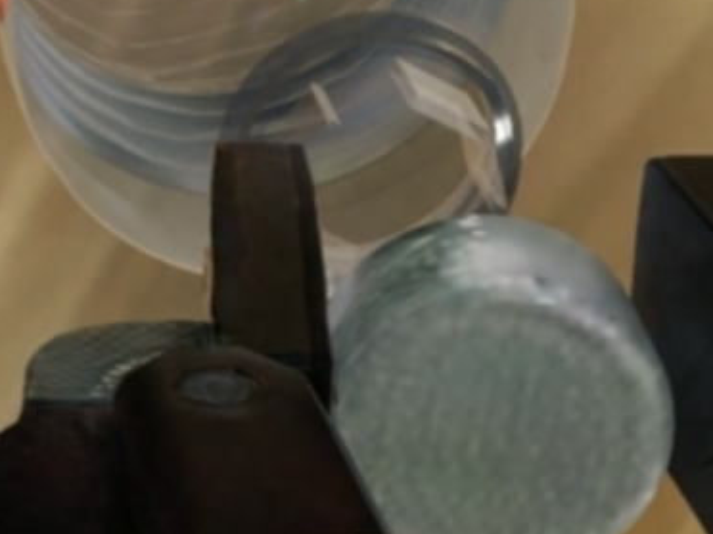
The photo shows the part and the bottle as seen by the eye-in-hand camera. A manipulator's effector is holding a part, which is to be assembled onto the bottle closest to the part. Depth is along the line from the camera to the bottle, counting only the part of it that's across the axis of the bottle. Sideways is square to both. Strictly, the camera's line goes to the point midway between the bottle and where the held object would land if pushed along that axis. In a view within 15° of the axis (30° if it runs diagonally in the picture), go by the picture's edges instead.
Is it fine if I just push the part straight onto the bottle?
No. Swing the part's tail end 6 deg to the right, pivoting on its leading end. Shift the part 3.1 mm further from the camera. Then slide it straight on.

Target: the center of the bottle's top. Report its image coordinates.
(395, 201)

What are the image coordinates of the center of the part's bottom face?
(475, 364)

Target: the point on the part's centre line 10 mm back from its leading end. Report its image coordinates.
(501, 443)

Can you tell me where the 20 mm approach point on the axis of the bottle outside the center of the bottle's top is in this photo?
(456, 319)

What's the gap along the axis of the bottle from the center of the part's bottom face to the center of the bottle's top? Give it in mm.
30.5 mm

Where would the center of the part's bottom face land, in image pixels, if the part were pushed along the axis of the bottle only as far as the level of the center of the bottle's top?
(379, 176)
